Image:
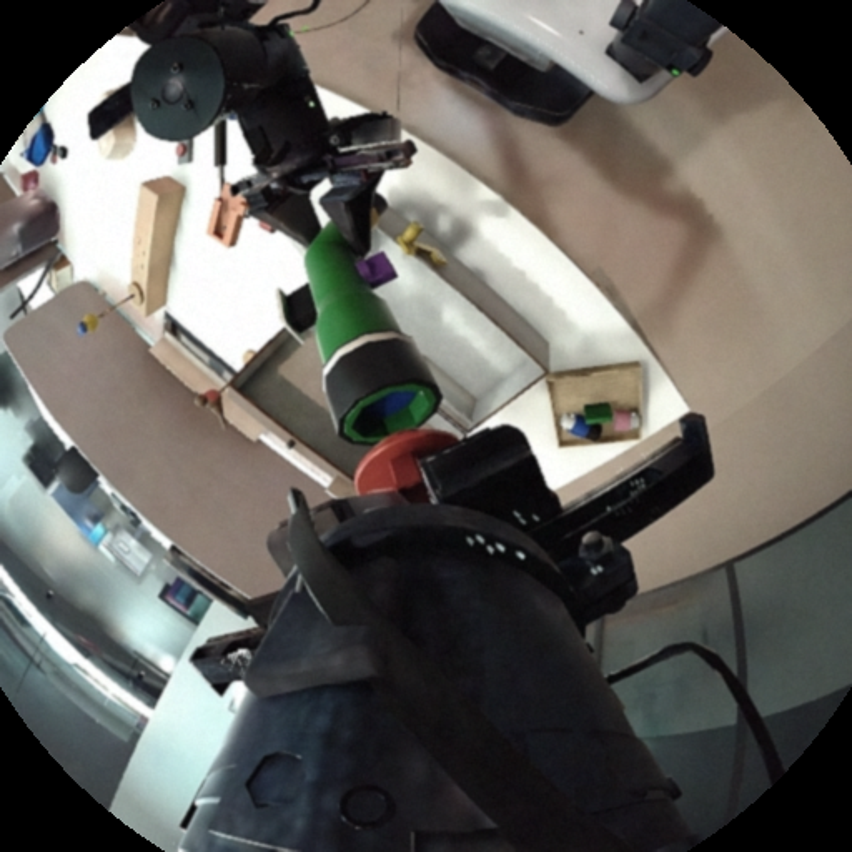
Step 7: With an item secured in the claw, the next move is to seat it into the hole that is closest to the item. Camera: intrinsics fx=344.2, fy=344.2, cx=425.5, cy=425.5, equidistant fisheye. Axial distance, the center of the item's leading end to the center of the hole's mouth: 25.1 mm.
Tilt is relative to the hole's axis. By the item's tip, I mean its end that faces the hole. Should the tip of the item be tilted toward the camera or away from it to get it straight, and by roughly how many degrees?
Toward the camera, 16°

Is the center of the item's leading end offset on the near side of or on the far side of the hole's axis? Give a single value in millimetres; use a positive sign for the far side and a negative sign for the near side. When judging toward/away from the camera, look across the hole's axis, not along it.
-0.7

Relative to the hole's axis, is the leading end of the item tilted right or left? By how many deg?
Right, 3 degrees

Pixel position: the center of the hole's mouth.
(391, 416)

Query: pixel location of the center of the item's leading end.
(407, 455)

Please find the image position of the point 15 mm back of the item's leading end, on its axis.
(415, 478)

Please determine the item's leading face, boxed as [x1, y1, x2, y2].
[368, 426, 444, 480]

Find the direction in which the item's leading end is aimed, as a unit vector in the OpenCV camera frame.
[-0.30, -0.68, 0.67]

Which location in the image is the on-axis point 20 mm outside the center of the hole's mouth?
(404, 447)

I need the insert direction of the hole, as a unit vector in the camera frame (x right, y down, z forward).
[-0.38, -0.82, 0.42]

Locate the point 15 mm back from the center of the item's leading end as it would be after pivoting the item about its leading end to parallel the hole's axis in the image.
(418, 481)

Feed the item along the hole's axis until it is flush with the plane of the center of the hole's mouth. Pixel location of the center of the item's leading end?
(390, 416)
